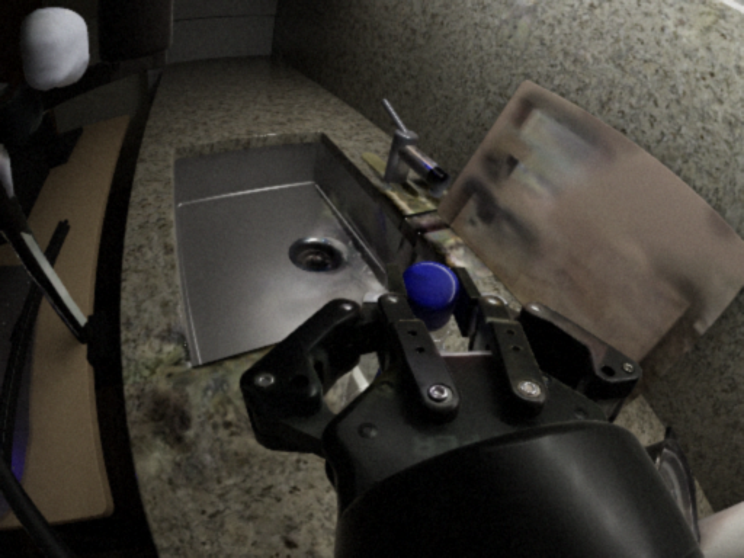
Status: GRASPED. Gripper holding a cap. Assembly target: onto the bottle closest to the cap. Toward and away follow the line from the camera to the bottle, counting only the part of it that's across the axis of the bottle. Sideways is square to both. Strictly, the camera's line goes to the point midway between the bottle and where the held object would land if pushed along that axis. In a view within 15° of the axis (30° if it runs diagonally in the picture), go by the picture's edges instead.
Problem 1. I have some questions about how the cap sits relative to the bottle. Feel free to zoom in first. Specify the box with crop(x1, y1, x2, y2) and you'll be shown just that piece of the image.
crop(330, 240, 480, 390)
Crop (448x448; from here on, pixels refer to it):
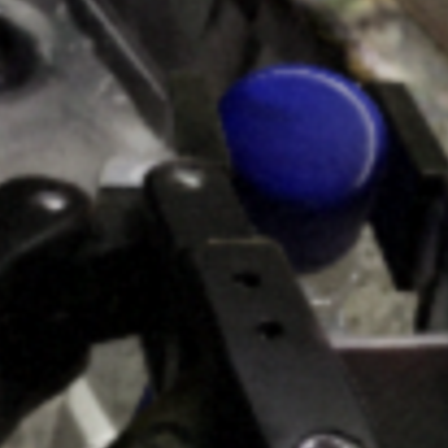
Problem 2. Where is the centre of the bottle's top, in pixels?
(299, 249)
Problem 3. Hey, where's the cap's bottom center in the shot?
(283, 202)
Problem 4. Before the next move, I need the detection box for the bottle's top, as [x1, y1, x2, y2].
[234, 196, 361, 306]
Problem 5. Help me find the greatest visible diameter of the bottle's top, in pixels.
134 px
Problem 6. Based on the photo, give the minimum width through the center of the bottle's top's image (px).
100 px
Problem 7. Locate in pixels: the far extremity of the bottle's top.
(320, 205)
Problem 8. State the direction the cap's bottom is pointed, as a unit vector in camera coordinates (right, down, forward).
[0.00, 0.59, 0.81]
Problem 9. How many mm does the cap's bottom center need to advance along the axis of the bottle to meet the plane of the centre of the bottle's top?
8.3 mm
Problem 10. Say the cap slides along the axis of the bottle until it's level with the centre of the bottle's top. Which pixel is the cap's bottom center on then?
(269, 229)
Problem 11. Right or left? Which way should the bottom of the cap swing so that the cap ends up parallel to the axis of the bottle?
left
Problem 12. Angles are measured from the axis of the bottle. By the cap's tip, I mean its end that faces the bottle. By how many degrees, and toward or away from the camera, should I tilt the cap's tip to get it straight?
12 degrees, toward the camera.
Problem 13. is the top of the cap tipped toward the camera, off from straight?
yes
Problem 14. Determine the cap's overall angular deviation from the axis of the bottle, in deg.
13°
